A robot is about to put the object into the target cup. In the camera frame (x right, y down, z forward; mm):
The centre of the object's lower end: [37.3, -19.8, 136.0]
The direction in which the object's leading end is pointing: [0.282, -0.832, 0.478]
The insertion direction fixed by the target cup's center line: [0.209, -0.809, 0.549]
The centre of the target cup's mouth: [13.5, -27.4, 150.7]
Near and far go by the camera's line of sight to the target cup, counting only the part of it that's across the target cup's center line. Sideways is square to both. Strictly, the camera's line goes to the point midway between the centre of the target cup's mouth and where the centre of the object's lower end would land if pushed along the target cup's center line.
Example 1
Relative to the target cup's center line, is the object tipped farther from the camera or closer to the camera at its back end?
Farther
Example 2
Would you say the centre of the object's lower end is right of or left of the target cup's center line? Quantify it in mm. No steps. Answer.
26.6 mm right
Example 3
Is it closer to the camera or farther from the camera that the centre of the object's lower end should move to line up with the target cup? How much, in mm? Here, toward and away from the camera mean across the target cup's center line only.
6.9 mm farther
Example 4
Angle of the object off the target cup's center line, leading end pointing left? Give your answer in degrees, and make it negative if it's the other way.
-5
